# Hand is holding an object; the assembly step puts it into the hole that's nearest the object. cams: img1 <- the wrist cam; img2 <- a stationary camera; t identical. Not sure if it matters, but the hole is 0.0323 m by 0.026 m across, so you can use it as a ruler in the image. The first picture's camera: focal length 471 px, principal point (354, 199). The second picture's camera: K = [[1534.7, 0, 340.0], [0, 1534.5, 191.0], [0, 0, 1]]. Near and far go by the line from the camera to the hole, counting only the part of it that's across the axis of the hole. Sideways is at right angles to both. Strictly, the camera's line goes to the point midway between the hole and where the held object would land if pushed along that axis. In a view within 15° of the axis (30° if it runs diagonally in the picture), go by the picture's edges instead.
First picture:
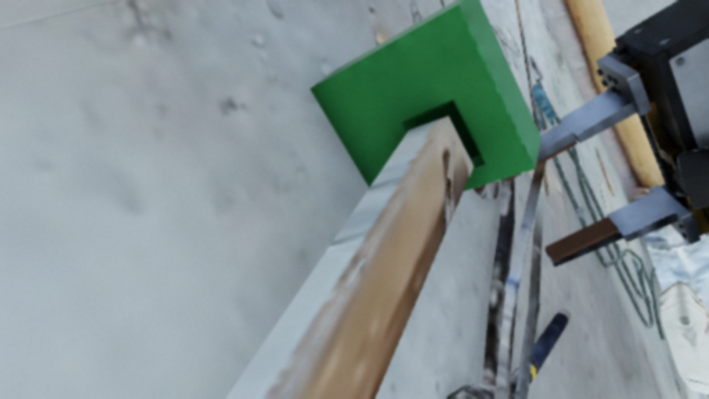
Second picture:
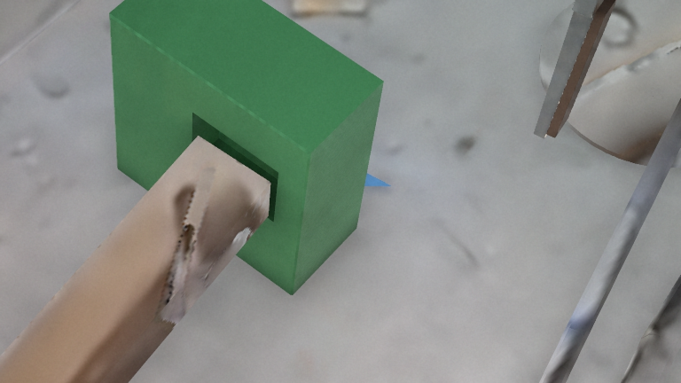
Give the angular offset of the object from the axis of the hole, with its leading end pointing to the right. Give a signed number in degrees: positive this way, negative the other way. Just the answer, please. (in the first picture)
1.4
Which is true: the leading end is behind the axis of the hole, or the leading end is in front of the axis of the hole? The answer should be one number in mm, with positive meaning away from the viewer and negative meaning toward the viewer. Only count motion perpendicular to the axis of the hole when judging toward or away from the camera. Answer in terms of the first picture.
2
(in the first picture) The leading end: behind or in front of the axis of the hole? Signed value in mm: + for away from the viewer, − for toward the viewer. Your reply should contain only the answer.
2
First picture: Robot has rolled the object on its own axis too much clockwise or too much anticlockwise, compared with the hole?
clockwise
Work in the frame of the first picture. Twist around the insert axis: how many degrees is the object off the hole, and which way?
1.9°, clockwise
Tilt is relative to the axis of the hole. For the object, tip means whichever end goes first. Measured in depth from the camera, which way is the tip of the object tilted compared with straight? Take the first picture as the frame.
Toward the camera
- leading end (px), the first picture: (441, 147)
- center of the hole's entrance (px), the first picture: (442, 143)
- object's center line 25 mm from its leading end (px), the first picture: (423, 177)
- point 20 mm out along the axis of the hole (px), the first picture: (431, 163)
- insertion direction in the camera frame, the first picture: [0.38, -0.51, 0.77]
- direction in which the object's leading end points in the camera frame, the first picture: [0.43, -0.56, 0.71]
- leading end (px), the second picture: (234, 175)
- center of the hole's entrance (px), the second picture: (233, 167)
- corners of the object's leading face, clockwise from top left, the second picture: (199, 133), (270, 182), (268, 215), (200, 168)
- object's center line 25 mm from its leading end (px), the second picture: (180, 234)
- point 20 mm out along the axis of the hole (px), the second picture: (188, 210)
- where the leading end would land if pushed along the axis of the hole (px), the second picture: (237, 172)
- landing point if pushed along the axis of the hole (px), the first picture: (442, 146)
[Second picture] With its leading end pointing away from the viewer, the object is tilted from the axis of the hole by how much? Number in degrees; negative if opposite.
-3.6
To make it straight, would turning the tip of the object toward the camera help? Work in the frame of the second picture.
No
